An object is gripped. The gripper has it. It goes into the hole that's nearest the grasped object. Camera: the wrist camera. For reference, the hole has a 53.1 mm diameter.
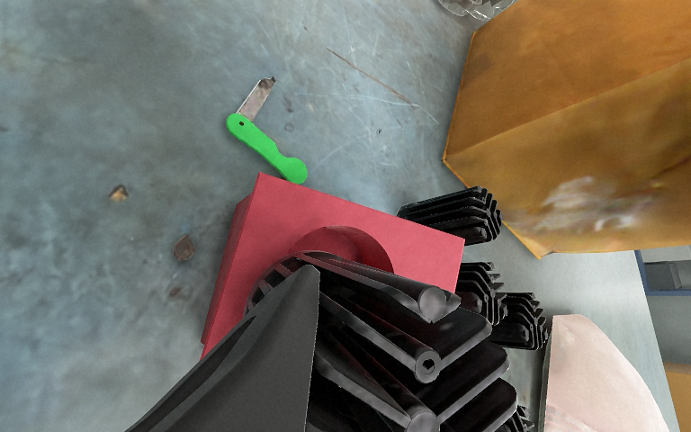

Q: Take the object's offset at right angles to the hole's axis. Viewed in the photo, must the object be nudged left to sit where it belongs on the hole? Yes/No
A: No
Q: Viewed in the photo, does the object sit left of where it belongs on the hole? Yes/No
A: Yes
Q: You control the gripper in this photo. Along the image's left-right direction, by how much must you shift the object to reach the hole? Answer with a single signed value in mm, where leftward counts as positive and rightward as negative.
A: -13 mm
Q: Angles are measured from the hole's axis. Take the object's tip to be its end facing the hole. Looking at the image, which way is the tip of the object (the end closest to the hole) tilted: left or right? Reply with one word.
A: left
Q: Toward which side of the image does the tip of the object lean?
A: Left
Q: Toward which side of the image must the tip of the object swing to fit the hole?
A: Right
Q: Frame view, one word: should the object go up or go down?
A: up
